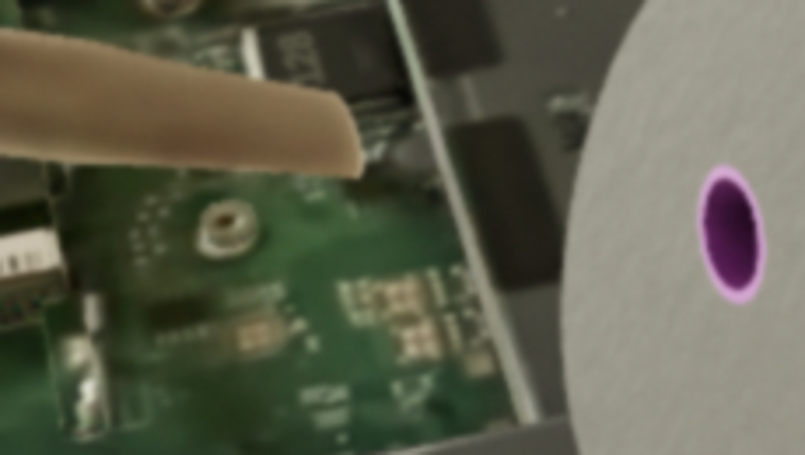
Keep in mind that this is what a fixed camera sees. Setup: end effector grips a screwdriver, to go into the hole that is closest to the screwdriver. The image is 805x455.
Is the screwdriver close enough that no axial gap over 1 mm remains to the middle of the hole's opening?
no
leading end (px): (348, 135)
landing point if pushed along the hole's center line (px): (728, 188)
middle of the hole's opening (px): (730, 233)

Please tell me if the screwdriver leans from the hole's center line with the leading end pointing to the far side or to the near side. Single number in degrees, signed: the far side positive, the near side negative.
+5

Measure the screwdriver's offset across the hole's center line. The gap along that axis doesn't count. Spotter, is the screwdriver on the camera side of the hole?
No

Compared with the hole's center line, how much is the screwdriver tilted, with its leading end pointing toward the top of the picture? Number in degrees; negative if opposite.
+1

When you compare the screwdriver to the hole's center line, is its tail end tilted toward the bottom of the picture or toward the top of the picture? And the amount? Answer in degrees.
1° down
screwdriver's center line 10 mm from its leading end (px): (196, 116)
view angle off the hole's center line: 59°
